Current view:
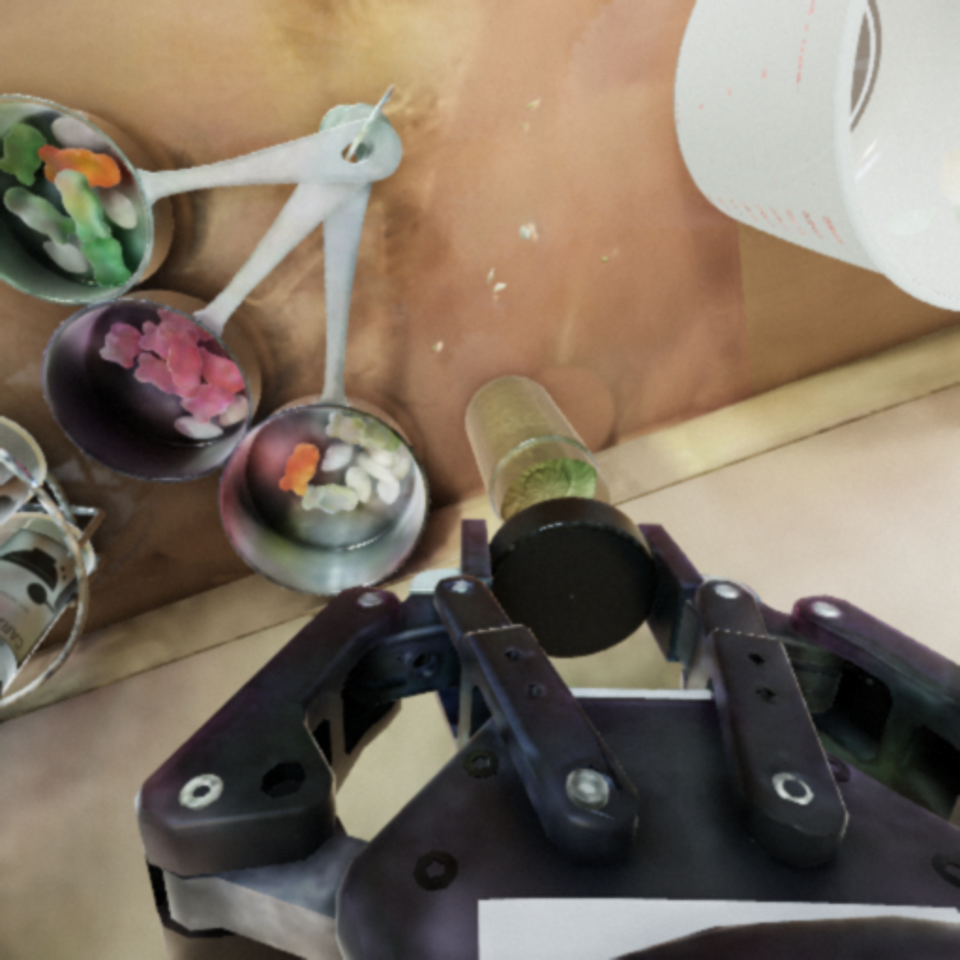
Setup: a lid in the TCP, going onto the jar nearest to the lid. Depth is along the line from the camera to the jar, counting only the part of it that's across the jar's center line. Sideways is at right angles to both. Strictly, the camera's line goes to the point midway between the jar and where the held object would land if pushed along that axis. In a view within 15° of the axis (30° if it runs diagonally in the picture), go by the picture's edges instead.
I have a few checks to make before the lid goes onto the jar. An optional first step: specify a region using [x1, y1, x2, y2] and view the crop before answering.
[380, 270, 730, 620]
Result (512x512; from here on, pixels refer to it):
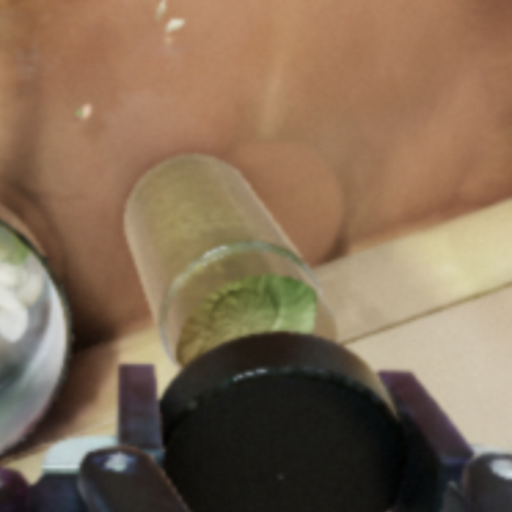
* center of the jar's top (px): (244, 323)
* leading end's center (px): (270, 433)
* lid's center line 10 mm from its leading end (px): (278, 467)
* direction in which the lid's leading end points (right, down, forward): [-0.02, -0.48, 0.88]
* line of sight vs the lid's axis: 38.1°
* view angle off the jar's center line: 32.6°
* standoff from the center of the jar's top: 58.8 mm
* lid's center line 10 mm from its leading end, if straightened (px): (285, 466)
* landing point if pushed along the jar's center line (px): (205, 293)

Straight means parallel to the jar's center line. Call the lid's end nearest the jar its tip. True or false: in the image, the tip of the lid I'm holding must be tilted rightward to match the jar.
False

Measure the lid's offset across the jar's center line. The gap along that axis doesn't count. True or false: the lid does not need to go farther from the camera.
False
